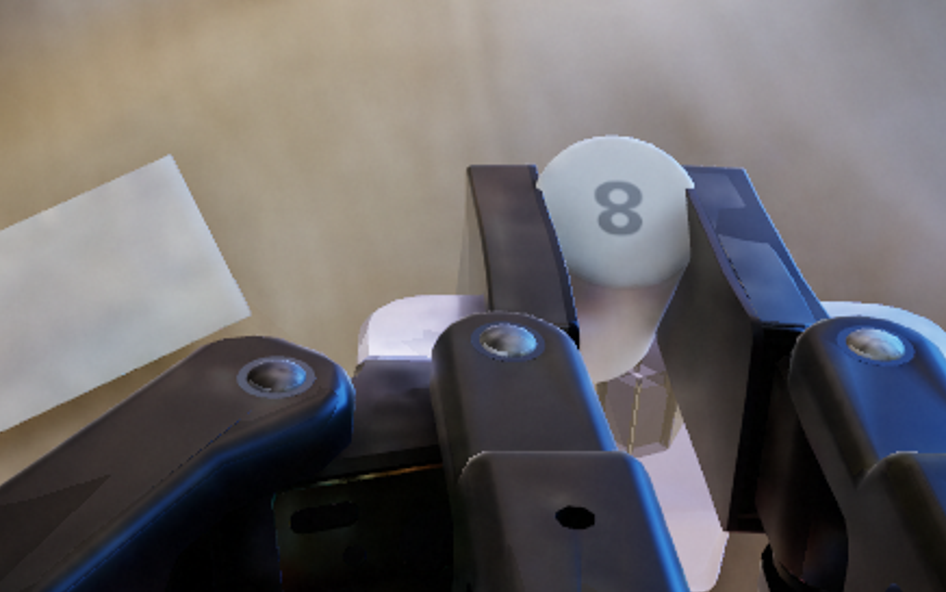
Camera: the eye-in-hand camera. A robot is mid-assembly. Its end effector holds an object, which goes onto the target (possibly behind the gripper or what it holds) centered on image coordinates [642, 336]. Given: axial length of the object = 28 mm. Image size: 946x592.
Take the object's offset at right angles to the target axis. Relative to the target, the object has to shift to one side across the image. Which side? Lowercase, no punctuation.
right
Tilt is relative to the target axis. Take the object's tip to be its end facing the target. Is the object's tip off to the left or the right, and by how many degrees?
The left, 7.3°
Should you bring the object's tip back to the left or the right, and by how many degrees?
The right, 7.3°
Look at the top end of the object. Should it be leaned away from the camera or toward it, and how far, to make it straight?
Away from the camera, 1.8 degrees
